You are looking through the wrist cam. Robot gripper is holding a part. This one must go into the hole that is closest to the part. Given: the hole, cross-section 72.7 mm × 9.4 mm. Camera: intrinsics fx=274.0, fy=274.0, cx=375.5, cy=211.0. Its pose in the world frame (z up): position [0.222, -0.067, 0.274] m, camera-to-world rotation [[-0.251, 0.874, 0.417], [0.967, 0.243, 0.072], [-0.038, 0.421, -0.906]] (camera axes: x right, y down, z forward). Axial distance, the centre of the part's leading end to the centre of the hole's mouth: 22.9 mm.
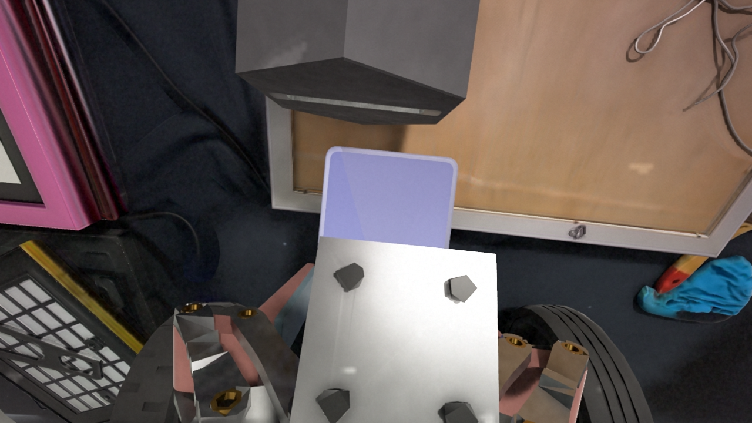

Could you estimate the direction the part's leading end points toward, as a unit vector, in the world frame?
[-0.92, -0.15, -0.36]
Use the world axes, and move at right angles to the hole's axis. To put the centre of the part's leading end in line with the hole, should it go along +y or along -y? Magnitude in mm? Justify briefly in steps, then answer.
Move right ≈ -22.3 mm, along [-0.15, 0.99, -0.03]
Move farther from the camera ≈ 0.1 mm, along [0.31, 0.02, -0.95]
y: -22.3 × 0.99 + 0.1 × 0.02 = -22.1 mm
=> -y, 22.1 mm
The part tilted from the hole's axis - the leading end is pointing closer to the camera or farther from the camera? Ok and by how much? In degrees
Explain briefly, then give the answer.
If it were straight, the part would be seen about 85° from end-on
It's seen about 81° from end-on
Its rear end leans 85 - 81 = 4° closer to the camera, so its leading end points farther from the camera
=> farther, 4 degrees
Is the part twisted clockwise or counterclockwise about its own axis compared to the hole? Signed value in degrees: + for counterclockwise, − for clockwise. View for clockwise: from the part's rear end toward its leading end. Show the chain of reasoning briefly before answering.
Across its leading end, its midline runs from (331, 146) to (454, 158)
Matched to the hole, that would run from (331, 146) to (453, 158)
So it's rolled about 1° counterclockwise
=> 1
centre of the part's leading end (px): (392, 152)
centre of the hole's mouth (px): (356, 104)
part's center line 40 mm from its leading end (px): (385, 224)
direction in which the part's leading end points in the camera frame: [0.10, -0.99, -0.07]
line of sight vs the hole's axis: 77 degrees
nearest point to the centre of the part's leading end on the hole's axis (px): (352, 148)
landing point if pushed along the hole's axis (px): (397, 109)
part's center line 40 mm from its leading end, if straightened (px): (384, 223)
